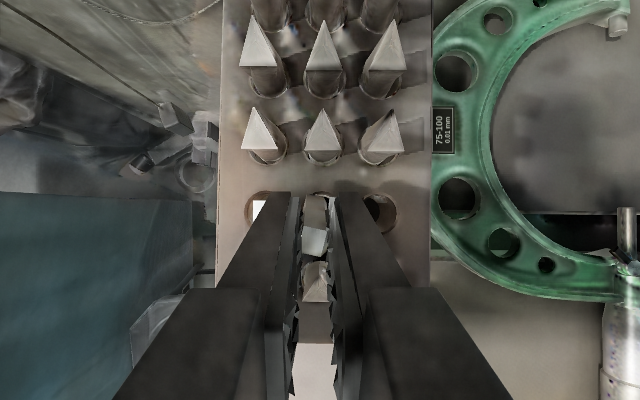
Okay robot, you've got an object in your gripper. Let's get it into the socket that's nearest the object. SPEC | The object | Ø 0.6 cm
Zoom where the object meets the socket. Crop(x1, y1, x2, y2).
crop(260, 150, 380, 270)
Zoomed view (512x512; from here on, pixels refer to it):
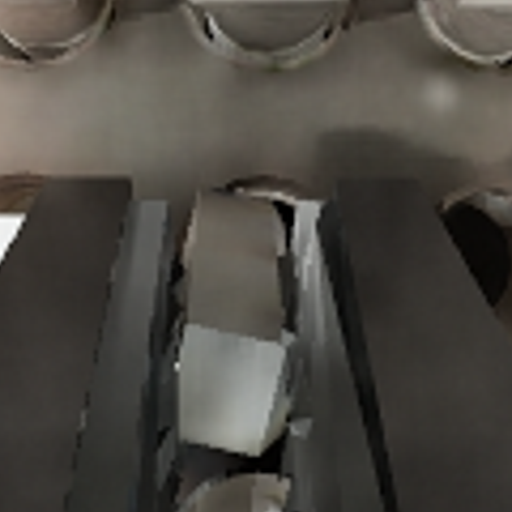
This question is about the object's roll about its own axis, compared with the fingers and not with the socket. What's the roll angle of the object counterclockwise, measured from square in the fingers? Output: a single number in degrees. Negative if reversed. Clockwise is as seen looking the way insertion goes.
-13
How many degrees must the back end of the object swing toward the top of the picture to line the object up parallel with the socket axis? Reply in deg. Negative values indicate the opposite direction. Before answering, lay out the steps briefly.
Leading end at (232, 235)
20 mm back along its center line: (232, 342)
If it were straight, that would be at (225, 232)
The difference has a component of 111.1 px toward the bottom of the picture
At about 18.8 px/mm, that's 111.1 / 18.8 = 5.9 mm
Its back end leans asin(5.9 / 20) = 17° that way, so its leading end points toward the top of the picture
Answer: 17
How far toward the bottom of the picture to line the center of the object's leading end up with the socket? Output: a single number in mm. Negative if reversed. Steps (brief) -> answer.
Leading end at (232, 235), socket at (263, 268)
Gap along the axis ≈ 3.6 mm
Pushed straight in, it lands at (233, 235)
Its miss has a component of 33.0 px toward the top of the picture
Scale that way ≈ 14.12 px/mm
Offset = 33.0 / 14.12 = 2.3 mm
Answer: 2.3
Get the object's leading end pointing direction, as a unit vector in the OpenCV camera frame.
[-0.02, -0.27, 0.96]
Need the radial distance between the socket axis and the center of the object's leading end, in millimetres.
3.1 mm
